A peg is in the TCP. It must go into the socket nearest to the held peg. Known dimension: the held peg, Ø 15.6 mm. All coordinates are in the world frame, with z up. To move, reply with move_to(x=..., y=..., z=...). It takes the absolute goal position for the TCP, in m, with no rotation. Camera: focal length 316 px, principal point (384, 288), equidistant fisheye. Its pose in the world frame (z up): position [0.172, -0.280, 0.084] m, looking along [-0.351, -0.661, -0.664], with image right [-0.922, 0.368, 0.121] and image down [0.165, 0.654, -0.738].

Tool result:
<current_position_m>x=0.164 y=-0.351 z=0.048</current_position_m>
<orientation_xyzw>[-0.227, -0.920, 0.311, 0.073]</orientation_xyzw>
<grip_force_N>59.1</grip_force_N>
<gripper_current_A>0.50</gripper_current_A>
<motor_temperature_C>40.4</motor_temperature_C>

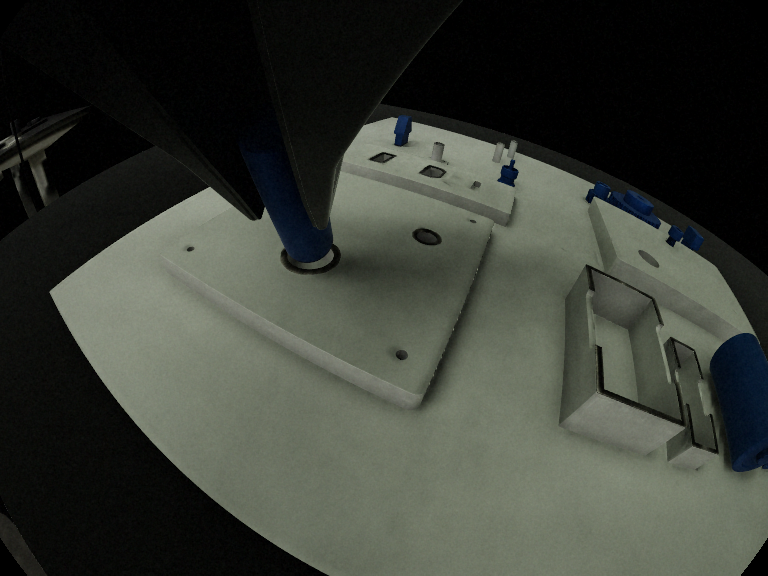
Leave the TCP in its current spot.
move_to(x=0.164, y=-0.351, z=0.048)
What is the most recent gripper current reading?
0.50 A
